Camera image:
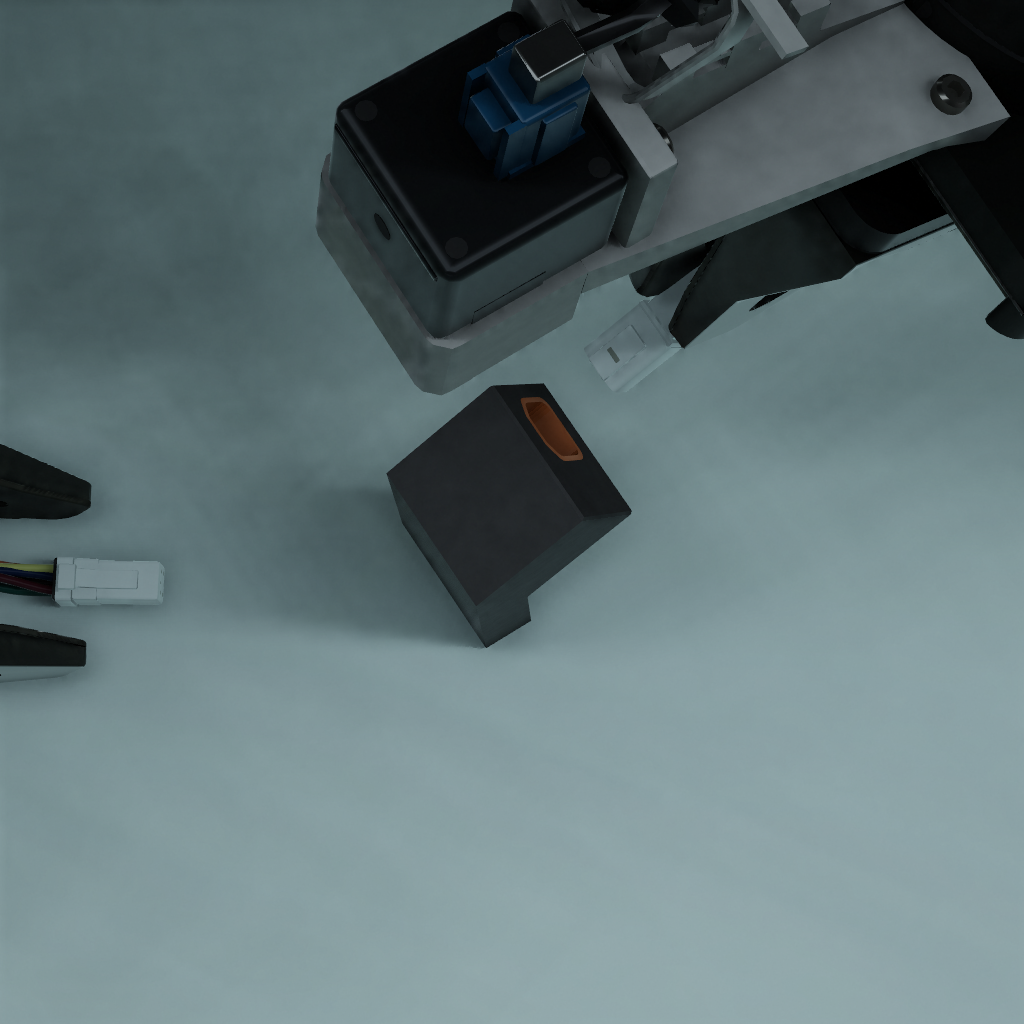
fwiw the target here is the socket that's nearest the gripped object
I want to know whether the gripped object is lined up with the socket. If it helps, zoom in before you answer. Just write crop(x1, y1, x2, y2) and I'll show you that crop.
crop(460, 300, 680, 520)
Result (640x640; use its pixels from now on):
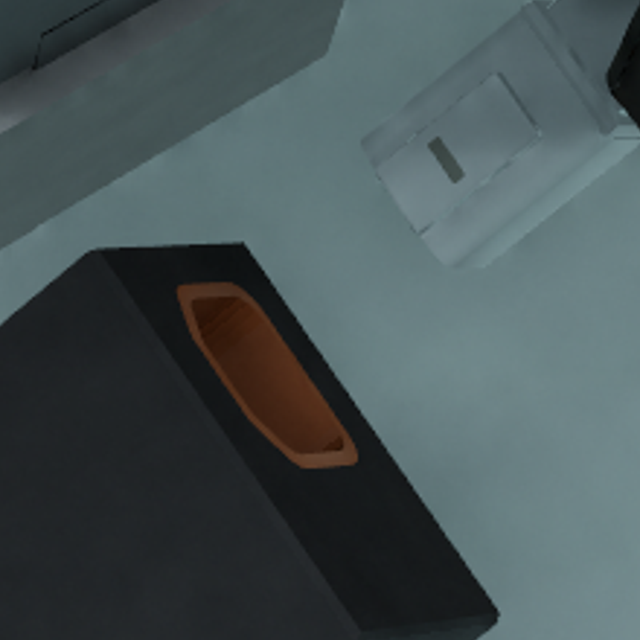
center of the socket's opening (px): x=267, y=374
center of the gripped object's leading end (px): x=422, y=203
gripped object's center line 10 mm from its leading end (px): x=547, y=103
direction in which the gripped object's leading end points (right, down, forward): [-0.74, 0.58, 0.35]
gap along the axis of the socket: 14 mm
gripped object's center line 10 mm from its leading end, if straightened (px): x=544, y=102
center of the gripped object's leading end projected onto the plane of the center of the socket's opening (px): x=250, y=345
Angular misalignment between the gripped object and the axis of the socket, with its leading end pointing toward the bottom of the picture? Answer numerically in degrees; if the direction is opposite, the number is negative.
-1
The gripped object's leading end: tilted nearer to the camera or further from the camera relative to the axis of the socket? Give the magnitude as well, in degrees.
nearer, 1°
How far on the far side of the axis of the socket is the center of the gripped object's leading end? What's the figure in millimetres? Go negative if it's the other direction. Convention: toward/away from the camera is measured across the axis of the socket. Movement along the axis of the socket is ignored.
1
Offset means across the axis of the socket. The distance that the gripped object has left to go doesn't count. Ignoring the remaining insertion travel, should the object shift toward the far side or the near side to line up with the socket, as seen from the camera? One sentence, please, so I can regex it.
It should shift toward the near side.
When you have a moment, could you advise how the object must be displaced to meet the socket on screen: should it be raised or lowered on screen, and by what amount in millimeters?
Lowered, 2 mm
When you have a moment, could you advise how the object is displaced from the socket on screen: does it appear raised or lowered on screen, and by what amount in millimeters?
Raised, 2 mm
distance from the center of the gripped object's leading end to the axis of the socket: 2 mm
